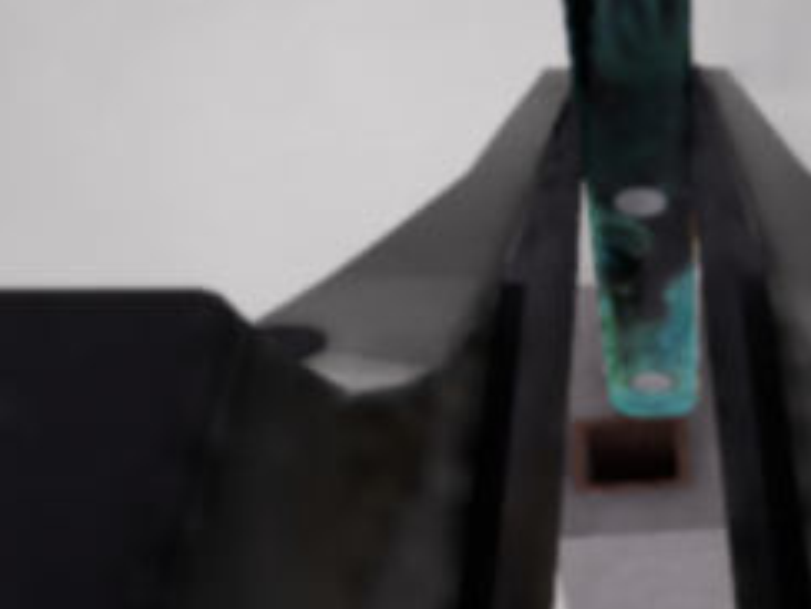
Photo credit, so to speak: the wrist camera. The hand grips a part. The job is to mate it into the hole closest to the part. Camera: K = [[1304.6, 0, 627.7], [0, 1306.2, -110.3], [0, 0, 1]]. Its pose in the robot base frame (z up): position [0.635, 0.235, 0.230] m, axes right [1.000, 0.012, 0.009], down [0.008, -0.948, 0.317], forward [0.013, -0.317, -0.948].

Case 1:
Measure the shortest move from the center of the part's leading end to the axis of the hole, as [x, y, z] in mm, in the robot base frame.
[-4.4, -1.1, 1.7]

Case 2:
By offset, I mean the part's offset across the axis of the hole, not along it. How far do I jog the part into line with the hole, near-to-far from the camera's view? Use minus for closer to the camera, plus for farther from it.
-1.6 mm

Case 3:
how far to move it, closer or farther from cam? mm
closer, 1.6 mm

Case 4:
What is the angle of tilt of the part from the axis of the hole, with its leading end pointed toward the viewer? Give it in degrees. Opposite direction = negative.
-1

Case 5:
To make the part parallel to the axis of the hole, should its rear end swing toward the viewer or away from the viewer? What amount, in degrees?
away, 1 degree

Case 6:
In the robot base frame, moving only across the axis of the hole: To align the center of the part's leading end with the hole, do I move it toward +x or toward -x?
-x

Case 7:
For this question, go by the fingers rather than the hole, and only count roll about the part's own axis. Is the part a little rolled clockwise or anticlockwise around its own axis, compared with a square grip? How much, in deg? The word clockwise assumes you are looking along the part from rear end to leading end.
clockwise, 1 degree

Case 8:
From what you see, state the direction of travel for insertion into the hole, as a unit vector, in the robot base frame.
[0.06, -0.90, -0.43]

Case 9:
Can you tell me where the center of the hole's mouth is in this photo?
[630, 452]

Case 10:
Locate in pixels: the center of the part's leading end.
[655, 395]

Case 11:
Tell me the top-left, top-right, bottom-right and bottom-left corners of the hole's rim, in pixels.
[582, 425], [675, 420], [679, 480], [583, 486]

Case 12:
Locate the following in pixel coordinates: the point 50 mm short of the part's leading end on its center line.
[643, 215]

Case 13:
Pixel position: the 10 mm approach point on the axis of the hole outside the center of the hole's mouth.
[627, 424]

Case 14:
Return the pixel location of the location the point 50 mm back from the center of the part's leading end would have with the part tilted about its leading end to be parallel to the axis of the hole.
[642, 212]

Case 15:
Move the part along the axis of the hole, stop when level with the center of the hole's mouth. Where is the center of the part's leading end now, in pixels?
[658, 439]
